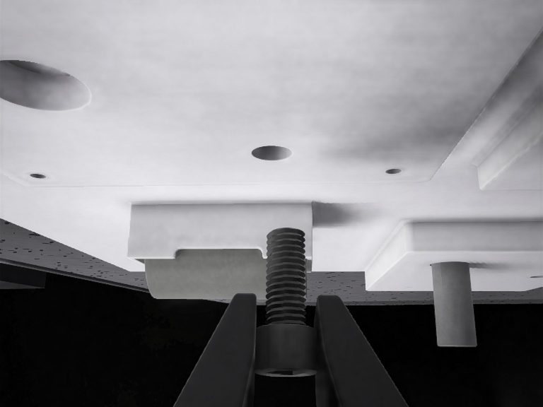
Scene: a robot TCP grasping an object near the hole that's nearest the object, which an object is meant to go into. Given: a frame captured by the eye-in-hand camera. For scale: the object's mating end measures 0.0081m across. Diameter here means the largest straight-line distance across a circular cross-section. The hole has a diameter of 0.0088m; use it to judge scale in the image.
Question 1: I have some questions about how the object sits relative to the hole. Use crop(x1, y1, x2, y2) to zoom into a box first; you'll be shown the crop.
crop(140, 87, 460, 407)
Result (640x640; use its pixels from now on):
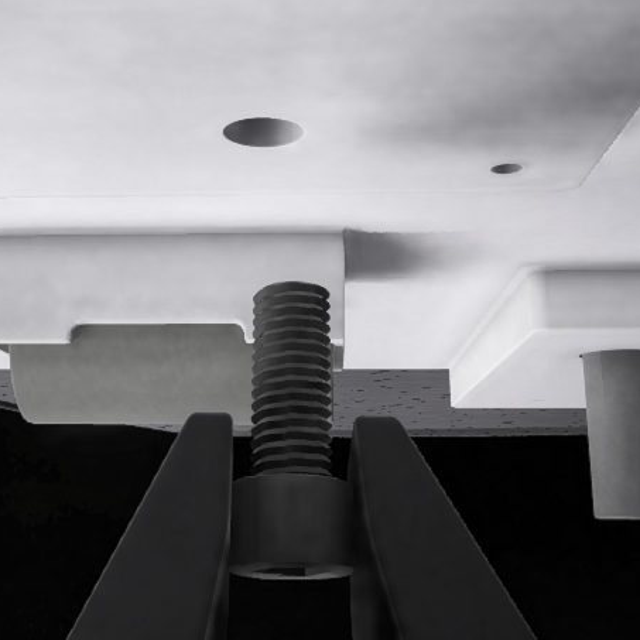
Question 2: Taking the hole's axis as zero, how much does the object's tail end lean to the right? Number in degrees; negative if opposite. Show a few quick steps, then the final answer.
Leading end at [291, 294]
20 mm back along its center line: [291, 484]
If it were straight, that would be at [291, 488]
The difference has a component of 0.4 px to the left
At about 10.02 px/mm, that's 0.4 / 10.02 = 0.0 mm
Its tail end leans asin(0.0 / 20) = 0° that way
Final answer: 0
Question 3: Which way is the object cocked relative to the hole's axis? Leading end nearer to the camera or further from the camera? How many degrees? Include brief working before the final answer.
If it were straight, the object would be seen about 78° from end-on
It's seen about 68° from end-on
Its tail end leans 78 - 68 = 10° nearer to the camera, so its leading end points further from the camera
Final answer: Further, 10°
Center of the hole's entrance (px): [263, 133]
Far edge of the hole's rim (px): [264, 147]
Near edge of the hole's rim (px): [263, 118]
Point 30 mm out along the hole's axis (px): [261, 404]
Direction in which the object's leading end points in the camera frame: [0.01, -0.91, 0.42]
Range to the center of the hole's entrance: 11.3 cm
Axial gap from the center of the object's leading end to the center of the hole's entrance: 18.4 mm
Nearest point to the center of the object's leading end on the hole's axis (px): [262, 295]
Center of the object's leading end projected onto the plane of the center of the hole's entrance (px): [291, 133]
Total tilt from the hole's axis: 10°
